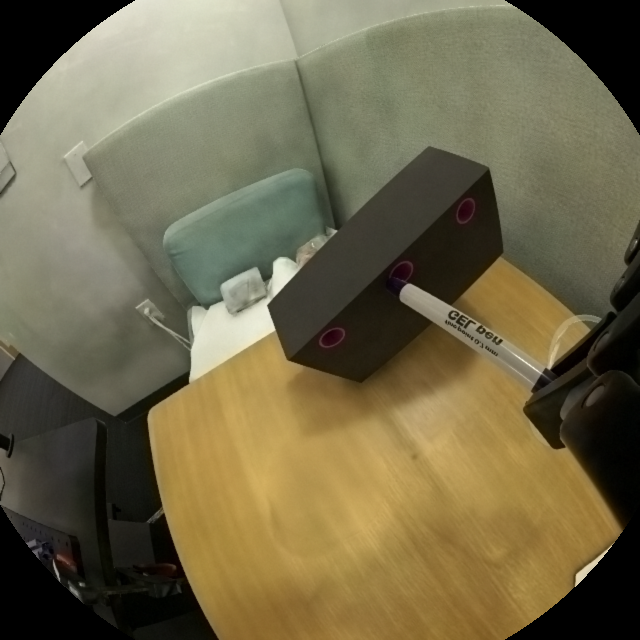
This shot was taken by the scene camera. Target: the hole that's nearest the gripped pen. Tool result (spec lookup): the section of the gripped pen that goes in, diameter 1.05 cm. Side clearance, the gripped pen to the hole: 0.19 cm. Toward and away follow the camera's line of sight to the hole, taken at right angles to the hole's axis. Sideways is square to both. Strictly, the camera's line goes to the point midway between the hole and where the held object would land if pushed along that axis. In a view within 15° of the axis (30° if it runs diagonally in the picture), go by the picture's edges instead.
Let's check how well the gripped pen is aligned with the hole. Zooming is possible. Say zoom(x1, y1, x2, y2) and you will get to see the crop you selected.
zoom(330, 250, 460, 380)
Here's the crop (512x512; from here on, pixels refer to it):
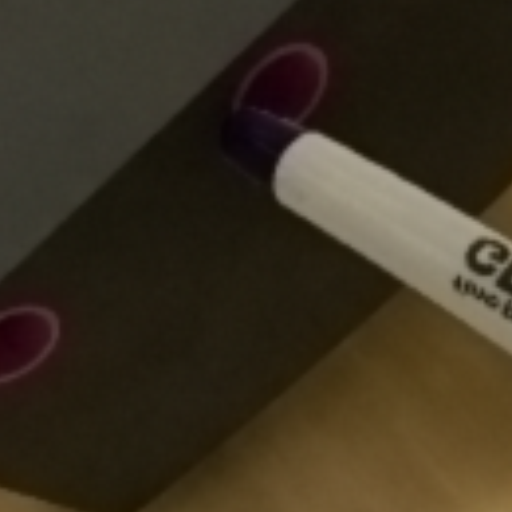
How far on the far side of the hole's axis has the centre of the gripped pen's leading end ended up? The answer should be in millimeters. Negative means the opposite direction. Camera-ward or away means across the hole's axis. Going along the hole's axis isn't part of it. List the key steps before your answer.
Leading end at x=231, y=128, hole at x=281, y=93
Gap along the axis ≈ 1.8 mm
Pushed straight in, it lands at x=224, y=121
Its miss has a component of 20.4 px closer to the camera
Scale that way ≈ 4.33 px/mm
Offset = 20.4 / 4.33 = 4.7 mm
Answer: -4.7
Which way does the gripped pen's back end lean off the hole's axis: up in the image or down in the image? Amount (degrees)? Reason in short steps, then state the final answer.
Leading end at x=231, y=128
30 mm back along its center line: x=389, y=222
If it were straight, that would be at x=360, y=271
The difference has a component of 54.9 px up in the image
At about 8.12 px/mm, that's 54.9 / 8.12 = 6.8 mm
Its back end leans asin(6.8 / 30) = 13° that way, so its leading end points down in the image
Answer: 13° up
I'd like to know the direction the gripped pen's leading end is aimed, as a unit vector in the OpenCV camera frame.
[-0.45, -0.47, 0.76]
